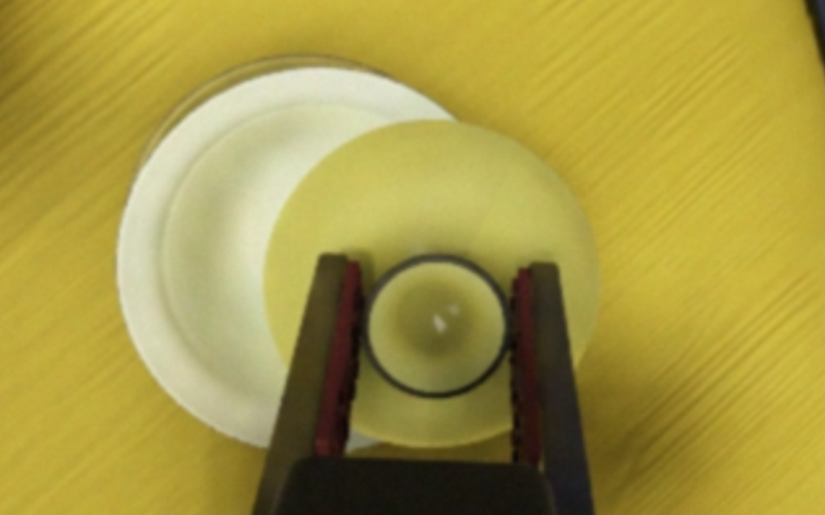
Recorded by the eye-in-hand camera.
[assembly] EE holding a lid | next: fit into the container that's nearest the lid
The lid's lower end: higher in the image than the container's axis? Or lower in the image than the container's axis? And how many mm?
lower, 3.6 mm
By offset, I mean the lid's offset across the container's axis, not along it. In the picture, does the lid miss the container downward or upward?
It misses downward in the picture.
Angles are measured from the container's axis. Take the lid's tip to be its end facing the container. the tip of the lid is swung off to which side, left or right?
right
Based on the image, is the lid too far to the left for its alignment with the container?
No
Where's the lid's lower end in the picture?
(433, 289)
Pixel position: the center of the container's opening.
(330, 269)
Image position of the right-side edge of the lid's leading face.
(598, 286)
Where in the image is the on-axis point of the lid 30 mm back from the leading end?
(436, 327)
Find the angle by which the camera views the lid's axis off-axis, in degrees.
14°
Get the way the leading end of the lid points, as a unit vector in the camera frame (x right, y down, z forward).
[-0.05, -0.20, 0.98]
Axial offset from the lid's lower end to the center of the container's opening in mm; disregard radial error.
Unclear from nearly end-on: probably 0 to 14 mm. A look from the side would settle it.
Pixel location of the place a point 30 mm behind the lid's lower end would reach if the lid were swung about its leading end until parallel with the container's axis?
(469, 328)
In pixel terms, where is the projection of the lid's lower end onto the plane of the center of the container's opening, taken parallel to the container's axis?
(424, 279)
